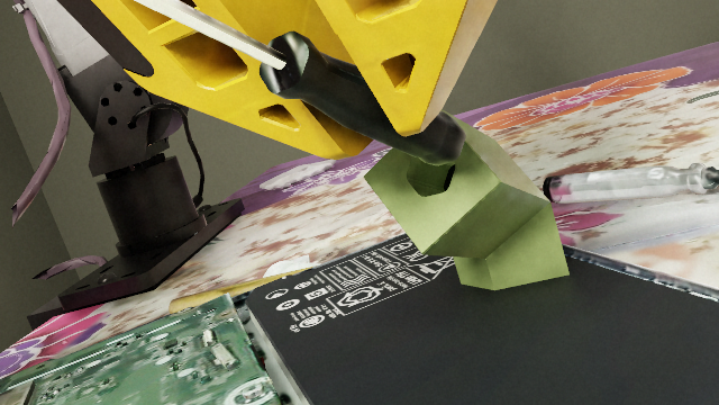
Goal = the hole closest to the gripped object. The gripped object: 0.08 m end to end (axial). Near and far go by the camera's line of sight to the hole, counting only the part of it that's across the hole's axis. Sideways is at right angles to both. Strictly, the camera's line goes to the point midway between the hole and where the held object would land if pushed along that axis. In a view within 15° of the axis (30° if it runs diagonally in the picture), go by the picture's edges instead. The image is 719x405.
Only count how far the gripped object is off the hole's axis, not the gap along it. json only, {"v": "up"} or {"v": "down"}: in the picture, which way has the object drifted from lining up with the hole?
{"v": "up"}
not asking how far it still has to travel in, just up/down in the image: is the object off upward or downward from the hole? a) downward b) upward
b
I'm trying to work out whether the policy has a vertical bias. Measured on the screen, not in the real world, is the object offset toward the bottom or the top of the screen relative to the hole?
Top
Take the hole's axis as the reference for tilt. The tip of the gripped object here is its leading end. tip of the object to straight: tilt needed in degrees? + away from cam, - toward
+7°
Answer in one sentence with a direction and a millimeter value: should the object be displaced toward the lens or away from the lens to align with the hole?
It should be displaced 5 mm away from the lens.
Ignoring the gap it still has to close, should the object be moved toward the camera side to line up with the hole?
No
